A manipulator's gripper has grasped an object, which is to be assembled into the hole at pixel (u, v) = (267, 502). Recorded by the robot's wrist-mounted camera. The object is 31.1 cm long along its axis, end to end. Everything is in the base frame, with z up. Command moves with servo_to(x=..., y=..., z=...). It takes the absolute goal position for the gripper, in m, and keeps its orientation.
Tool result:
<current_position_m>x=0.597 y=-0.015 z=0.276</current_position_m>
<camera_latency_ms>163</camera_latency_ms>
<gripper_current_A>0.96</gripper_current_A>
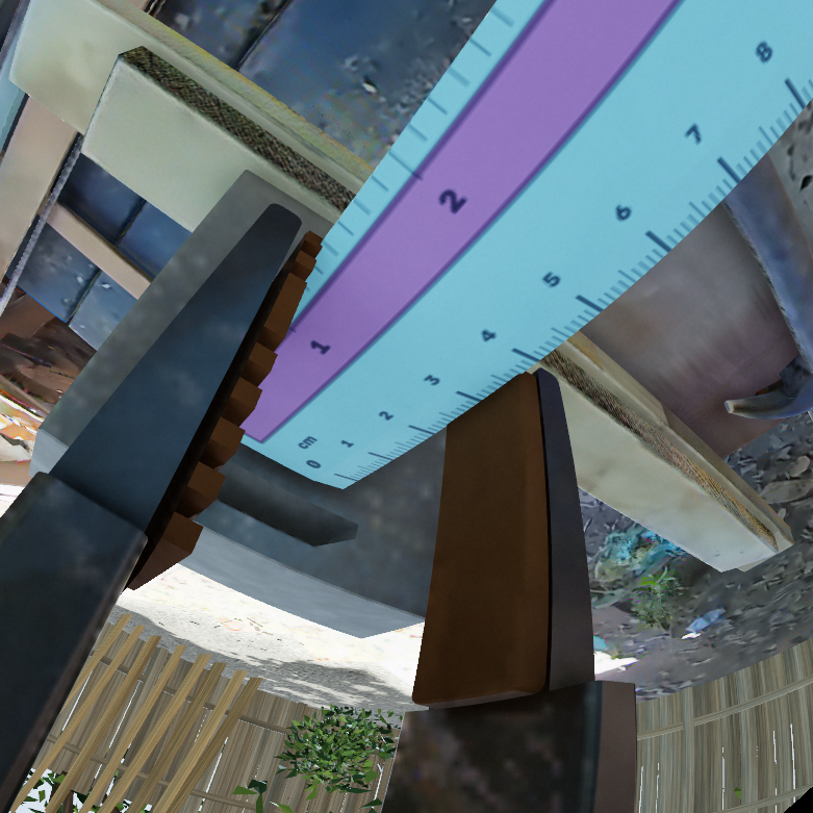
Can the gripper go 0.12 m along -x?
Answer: servo_to(x=0.477, y=-0.015, z=0.276)
